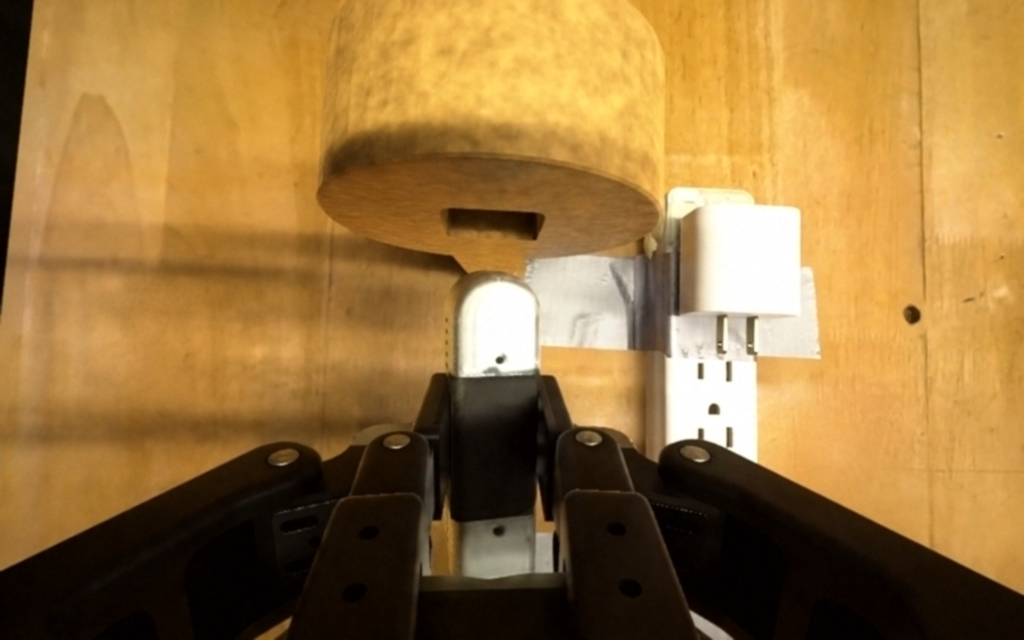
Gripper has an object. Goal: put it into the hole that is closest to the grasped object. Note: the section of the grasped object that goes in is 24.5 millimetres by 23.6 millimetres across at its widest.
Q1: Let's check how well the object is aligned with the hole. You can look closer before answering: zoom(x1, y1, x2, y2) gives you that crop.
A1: zoom(190, 80, 720, 610)
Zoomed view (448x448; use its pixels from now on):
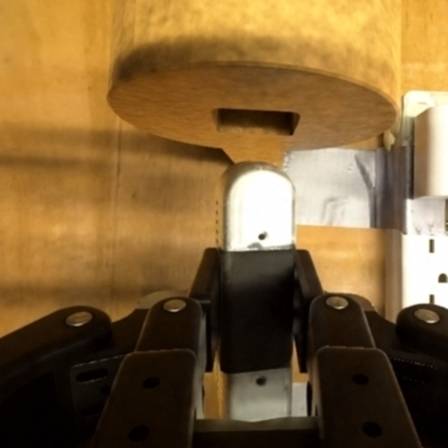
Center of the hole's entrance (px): (255, 123)
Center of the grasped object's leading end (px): (254, 161)
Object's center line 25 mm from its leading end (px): (253, 238)
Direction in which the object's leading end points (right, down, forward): [0.01, -0.99, -0.11]
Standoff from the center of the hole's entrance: 13.7 mm
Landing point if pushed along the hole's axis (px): (256, 118)
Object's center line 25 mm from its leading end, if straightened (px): (251, 239)
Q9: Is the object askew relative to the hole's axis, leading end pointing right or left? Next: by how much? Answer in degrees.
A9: 2° left
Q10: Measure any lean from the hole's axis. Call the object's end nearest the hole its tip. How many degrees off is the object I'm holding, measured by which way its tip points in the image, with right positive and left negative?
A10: -2°
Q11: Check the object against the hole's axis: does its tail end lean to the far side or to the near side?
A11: Far side
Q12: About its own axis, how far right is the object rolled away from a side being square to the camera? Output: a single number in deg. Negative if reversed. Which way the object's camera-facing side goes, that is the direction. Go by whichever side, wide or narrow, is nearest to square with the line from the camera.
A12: 10
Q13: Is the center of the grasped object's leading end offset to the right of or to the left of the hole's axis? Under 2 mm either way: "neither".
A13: neither
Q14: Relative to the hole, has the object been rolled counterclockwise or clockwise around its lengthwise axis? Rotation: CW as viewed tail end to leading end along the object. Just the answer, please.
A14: Clockwise
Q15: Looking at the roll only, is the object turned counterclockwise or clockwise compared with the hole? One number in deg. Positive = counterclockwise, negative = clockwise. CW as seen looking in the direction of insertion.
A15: -10
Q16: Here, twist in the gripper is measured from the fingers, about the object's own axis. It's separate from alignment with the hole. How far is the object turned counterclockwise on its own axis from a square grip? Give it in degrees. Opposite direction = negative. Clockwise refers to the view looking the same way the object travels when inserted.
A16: -10
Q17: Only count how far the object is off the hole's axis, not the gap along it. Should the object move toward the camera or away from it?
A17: away
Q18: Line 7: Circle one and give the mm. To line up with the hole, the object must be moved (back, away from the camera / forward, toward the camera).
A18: Back, away from the camera, 5.3 mm
